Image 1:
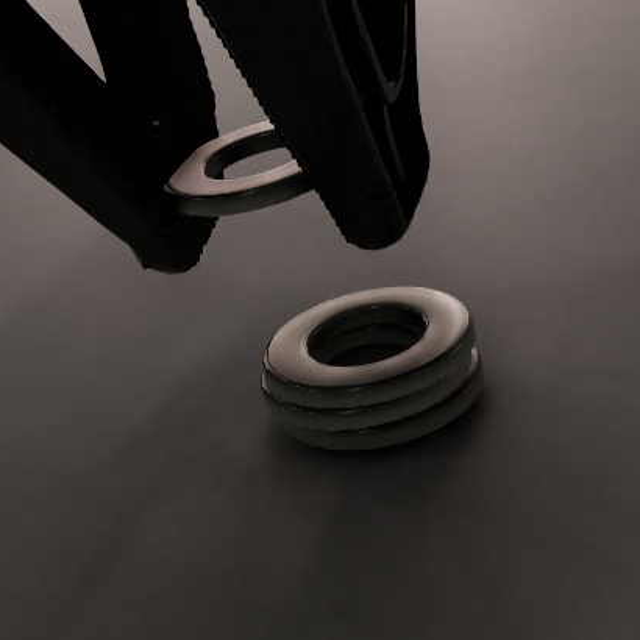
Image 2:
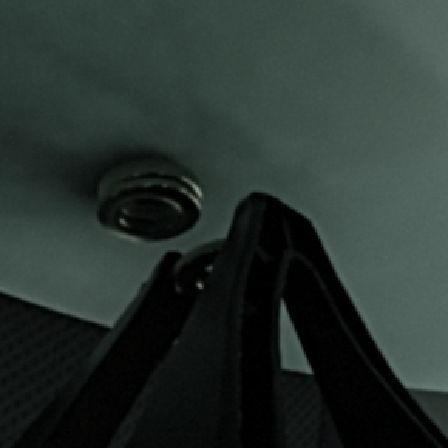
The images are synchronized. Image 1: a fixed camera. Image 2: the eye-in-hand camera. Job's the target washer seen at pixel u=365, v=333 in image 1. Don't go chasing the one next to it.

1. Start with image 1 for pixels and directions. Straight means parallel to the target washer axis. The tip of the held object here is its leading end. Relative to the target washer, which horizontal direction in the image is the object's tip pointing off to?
Right
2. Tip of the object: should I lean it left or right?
Left.
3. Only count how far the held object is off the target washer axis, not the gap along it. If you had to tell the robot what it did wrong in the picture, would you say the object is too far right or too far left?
I'd say it's too far left.
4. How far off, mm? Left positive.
5.6 mm
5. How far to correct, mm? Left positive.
-5.6 mm
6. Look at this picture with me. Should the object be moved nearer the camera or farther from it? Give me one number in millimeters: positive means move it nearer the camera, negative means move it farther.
+12.1 mm
